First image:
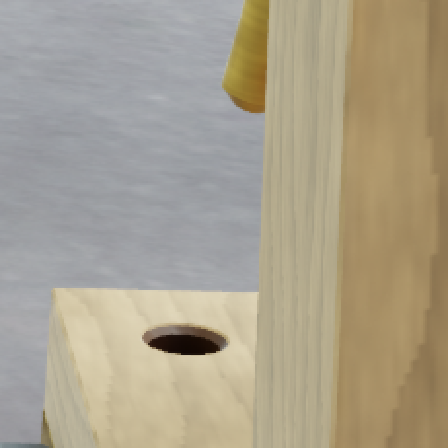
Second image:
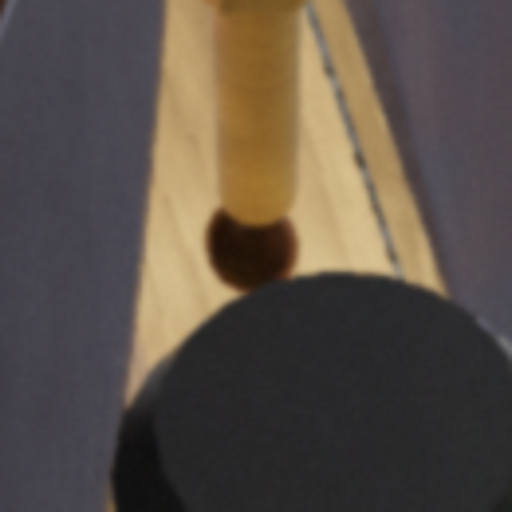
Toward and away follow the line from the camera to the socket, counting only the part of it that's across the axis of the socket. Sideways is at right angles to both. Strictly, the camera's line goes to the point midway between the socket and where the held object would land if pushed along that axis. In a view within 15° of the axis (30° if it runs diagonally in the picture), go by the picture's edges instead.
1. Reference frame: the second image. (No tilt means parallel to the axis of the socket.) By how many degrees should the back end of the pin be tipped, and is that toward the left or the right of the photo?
11°, toward the right.

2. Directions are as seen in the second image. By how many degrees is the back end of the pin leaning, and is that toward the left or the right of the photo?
11°, toward the left.

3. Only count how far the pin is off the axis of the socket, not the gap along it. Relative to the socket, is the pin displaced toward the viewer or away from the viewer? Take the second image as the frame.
Toward the viewer

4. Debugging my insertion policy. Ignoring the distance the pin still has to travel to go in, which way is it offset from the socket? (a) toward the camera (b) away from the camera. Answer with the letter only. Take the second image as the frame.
a

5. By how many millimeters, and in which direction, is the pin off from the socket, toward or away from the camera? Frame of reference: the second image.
4 mm toward the camera

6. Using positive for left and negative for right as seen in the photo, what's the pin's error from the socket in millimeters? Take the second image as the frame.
+2 mm
